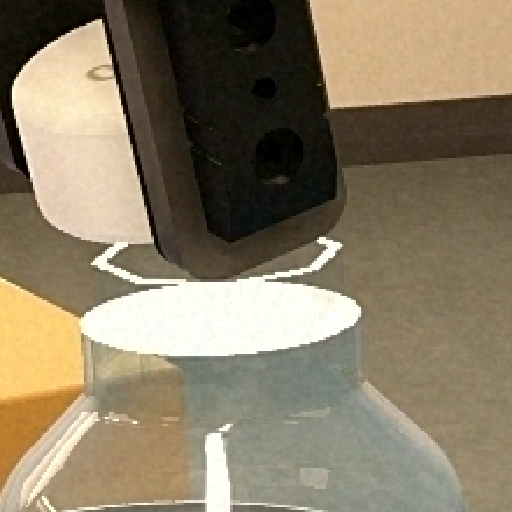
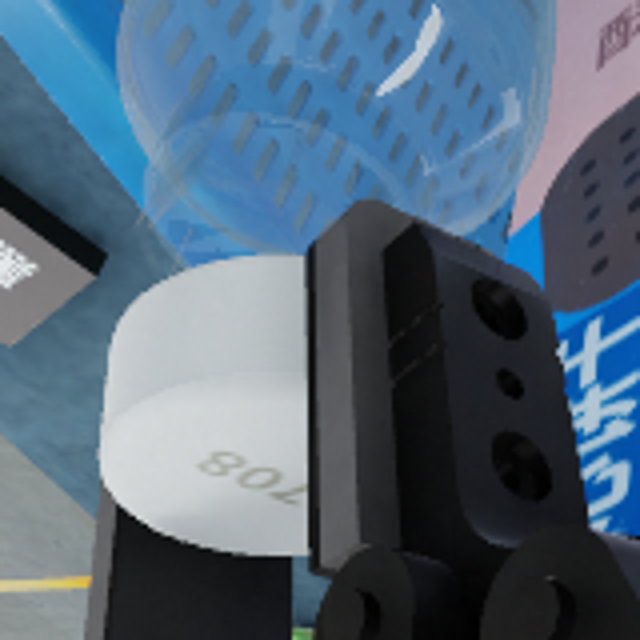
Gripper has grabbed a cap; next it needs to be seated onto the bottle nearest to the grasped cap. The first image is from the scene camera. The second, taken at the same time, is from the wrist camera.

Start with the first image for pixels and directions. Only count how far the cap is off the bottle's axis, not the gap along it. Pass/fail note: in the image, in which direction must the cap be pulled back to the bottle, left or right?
Right
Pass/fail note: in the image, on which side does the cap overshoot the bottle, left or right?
Left
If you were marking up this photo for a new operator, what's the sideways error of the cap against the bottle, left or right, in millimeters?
Left, 3.1 mm
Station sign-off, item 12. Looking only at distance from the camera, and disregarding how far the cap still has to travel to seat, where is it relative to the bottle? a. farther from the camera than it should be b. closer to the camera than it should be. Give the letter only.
b
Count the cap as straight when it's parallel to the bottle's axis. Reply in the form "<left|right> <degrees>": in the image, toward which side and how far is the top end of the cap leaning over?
left 9
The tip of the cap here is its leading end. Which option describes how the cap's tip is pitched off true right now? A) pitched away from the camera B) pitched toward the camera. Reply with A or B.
A
